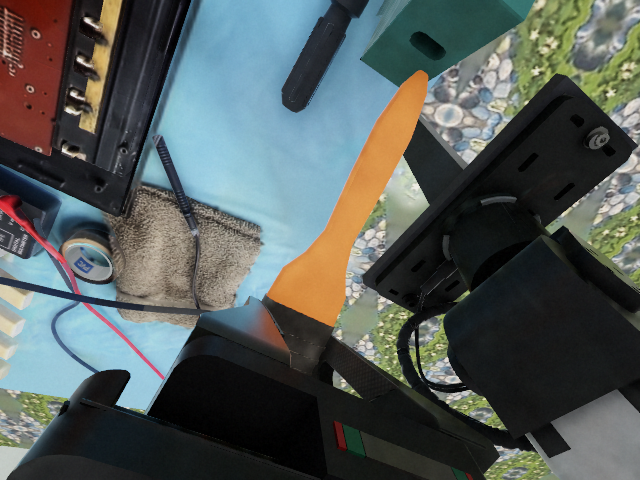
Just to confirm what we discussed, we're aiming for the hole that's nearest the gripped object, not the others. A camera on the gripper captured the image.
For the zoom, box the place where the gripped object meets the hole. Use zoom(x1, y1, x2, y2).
zoom(320, 0, 510, 190)
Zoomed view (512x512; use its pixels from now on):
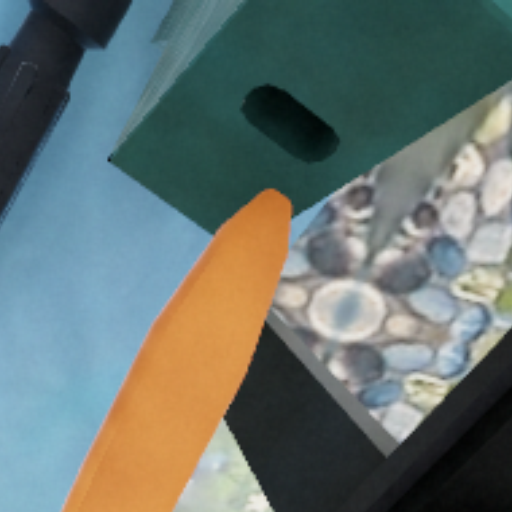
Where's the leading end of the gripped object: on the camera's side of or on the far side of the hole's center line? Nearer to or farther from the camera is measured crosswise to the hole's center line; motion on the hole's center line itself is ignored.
far side
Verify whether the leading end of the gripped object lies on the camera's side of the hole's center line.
no
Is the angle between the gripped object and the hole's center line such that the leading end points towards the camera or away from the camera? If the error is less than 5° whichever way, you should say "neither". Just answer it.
neither
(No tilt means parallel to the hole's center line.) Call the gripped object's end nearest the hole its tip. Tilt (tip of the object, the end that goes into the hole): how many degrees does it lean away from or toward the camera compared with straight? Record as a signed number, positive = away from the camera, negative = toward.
1.6°
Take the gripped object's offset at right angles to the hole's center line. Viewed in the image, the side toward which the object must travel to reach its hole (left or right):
Left
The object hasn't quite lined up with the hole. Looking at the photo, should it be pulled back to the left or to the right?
It should be pulled back to the left.
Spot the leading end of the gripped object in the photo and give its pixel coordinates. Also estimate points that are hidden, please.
[274, 201]
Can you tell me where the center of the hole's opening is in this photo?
[289, 125]
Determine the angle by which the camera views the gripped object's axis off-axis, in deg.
57.4°
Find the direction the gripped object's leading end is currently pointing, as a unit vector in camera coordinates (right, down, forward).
[0.46, -0.89, 0.04]
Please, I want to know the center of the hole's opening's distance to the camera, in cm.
16.5 cm
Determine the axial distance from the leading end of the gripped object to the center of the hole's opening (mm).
7.5 mm
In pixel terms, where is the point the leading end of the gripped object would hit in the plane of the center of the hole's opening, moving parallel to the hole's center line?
[295, 161]
